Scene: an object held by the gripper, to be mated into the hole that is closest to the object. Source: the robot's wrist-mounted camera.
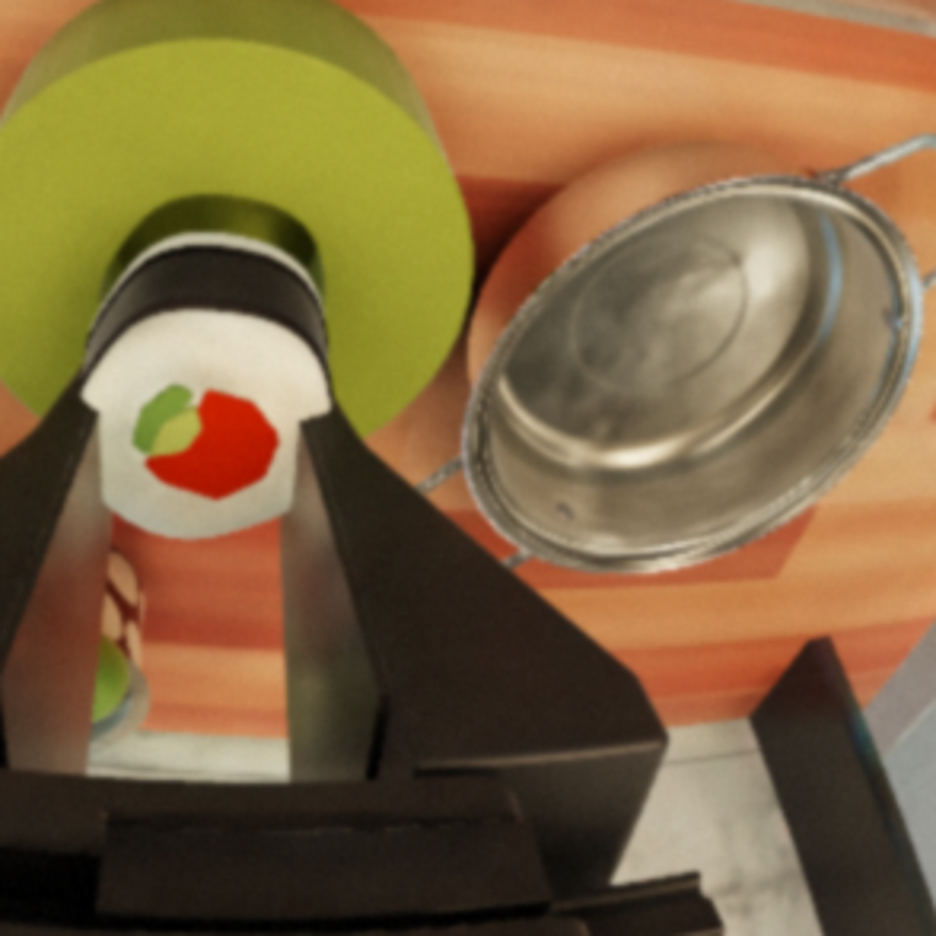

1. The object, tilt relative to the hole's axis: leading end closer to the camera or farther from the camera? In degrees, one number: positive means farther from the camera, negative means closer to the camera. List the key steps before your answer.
If it were straight, the object would be seen about 37° from end-on
It's seen about 25° from end-on
Its tail end leans 37 - 25 = 12° closer to the camera, so its leading end points farther from the camera
So: 12
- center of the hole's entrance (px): (211, 290)
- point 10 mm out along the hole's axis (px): (210, 328)
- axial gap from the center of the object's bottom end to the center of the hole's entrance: 11.8 mm
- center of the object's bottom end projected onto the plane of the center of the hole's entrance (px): (209, 289)
